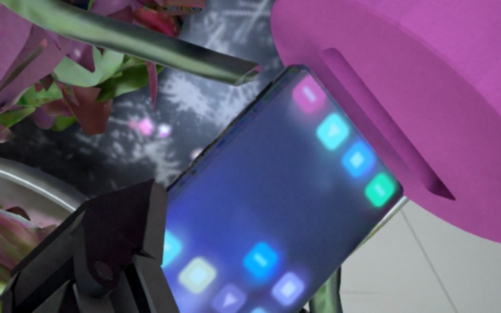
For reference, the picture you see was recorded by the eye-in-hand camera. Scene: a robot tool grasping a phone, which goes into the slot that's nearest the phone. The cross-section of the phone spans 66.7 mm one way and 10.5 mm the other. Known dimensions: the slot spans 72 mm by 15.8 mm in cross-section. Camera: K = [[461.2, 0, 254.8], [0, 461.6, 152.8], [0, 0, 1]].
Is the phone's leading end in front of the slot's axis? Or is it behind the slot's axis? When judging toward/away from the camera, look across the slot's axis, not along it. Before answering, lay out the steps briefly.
Leading end at [353, 128], slot at [388, 127]
Gap along the axis ≈ 7.2 mm
Pushed straight in, it lands at [366, 114]
Its miss has a component of 4.6 px away from the viewer
Scale that way ≈ 0.97 px/mm
Offset = 4.6 / 0.97 = 4.7 mm
Answer: Behind
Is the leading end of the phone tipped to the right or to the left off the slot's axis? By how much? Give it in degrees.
1° left
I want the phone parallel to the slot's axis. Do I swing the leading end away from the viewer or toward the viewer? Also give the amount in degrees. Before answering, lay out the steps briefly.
If it were straight, the phone would be seen about 73° from end-on
It's seen about 72° from end-on
Its tail end leans 73 - 72 = 1° toward the viewer, so its leading end points away from the viewer
Answer: 1° toward
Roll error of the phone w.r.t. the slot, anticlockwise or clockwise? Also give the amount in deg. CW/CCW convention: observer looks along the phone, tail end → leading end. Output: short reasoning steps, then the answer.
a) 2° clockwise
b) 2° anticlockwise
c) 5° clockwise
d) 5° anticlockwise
Across its leading end, its midline runs from [299, 60] to [399, 187]
Matched to the slot, that would run from [296, 61] to [404, 189]
So it's rolled about 5° clockwise
Answer: c
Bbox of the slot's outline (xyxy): [315, 46, 458, 202]
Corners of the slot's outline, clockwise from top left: [315, 51], [335, 46], [458, 202], [429, 192]
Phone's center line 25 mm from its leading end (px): [306, 178]
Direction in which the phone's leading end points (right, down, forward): [0.69, -0.71, 0.13]
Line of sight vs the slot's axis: 70°
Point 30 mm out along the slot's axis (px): [329, 188]
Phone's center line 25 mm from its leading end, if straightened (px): [305, 177]
